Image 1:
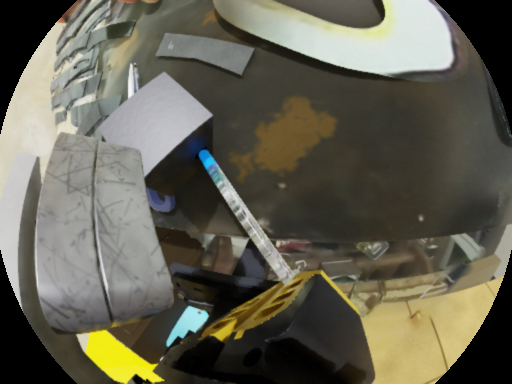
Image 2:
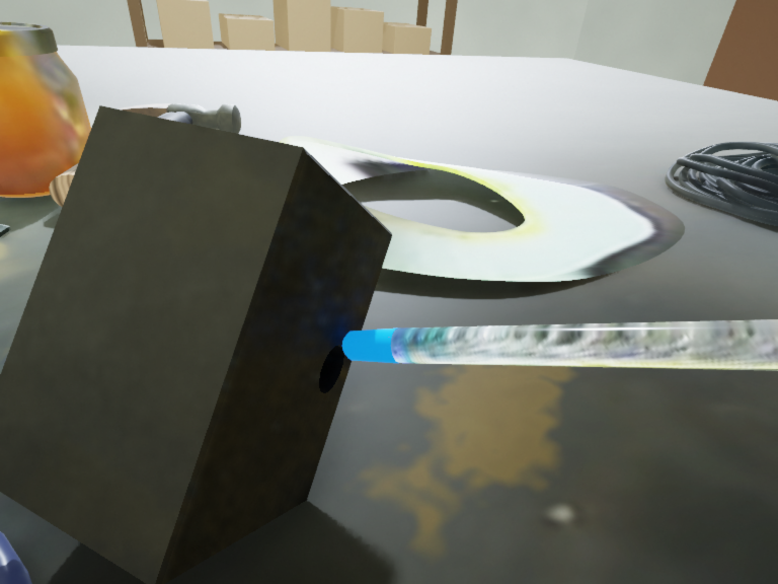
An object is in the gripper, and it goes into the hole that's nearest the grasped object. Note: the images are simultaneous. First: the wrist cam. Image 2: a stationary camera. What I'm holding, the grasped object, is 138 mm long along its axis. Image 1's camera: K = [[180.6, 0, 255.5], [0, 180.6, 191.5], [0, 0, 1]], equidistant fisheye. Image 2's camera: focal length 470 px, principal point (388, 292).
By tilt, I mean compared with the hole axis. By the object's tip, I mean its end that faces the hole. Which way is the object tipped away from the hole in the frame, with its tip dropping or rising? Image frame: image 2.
dropping
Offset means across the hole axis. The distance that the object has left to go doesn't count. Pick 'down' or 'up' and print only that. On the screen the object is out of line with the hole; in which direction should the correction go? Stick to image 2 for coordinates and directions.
down
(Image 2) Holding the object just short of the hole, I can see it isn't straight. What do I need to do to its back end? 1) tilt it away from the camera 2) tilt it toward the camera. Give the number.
1
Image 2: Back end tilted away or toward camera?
toward
